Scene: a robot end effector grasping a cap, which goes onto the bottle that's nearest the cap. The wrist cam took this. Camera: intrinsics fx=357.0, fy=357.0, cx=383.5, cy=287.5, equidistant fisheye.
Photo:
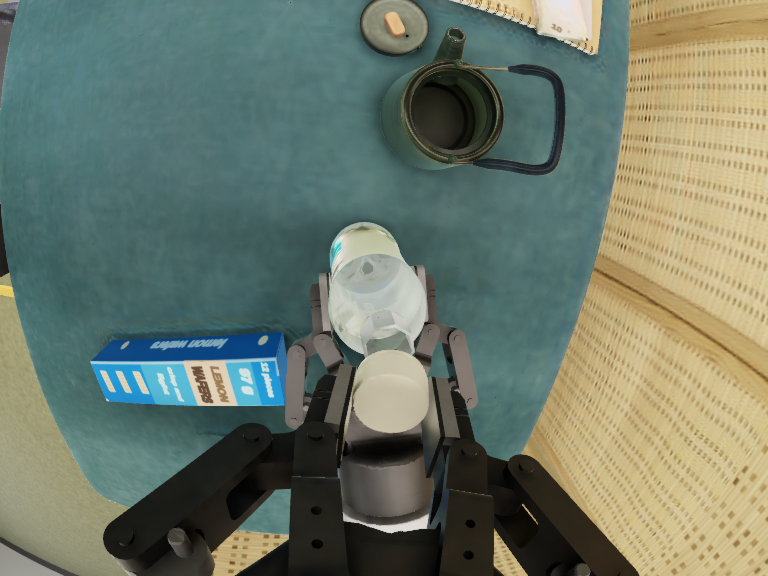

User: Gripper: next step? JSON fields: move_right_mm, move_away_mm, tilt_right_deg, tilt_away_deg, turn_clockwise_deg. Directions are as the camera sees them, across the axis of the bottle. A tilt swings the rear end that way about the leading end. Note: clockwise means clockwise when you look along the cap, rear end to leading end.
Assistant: {"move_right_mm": 2.6, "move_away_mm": -3.5, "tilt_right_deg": 9, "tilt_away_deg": 3, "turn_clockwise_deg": 0}
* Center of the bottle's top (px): [388, 348]
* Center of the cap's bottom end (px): [391, 379]
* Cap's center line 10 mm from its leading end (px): [390, 393]
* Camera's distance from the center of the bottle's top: 16.8 cm
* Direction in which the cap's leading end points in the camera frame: [0.04, -0.35, 0.94]
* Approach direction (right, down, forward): [-0.13, -0.36, 0.92]
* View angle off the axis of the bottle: 32°
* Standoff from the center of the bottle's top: 18.9 mm
